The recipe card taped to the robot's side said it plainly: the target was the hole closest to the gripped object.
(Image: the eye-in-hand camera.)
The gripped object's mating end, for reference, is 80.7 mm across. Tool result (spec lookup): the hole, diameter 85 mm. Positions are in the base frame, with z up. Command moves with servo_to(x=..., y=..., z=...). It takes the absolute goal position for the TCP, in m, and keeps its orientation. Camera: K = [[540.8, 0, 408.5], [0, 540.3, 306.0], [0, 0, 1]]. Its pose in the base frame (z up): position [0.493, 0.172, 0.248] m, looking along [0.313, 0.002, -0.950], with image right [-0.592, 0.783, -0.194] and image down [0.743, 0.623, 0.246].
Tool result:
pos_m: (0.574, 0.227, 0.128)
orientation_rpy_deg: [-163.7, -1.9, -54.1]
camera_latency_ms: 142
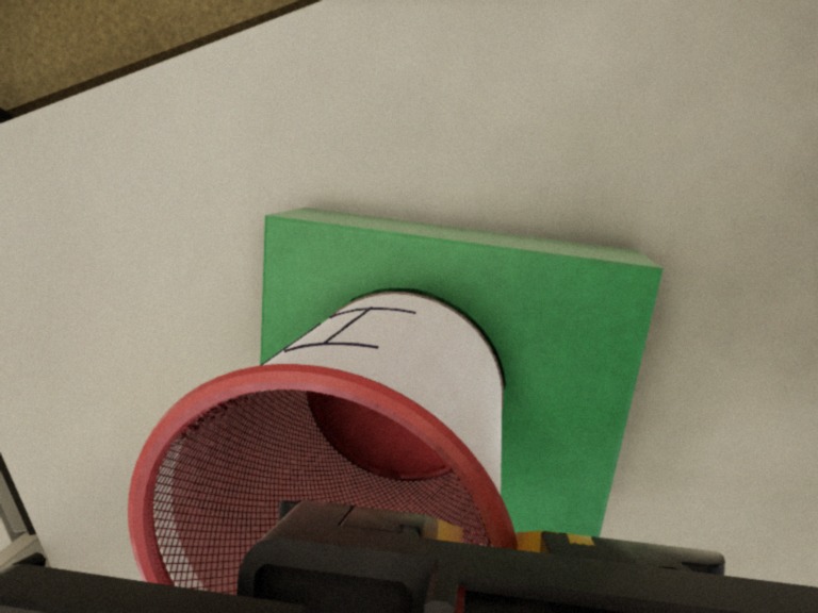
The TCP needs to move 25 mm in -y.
servo_to(x=0.574, y=0.202, z=0.128)
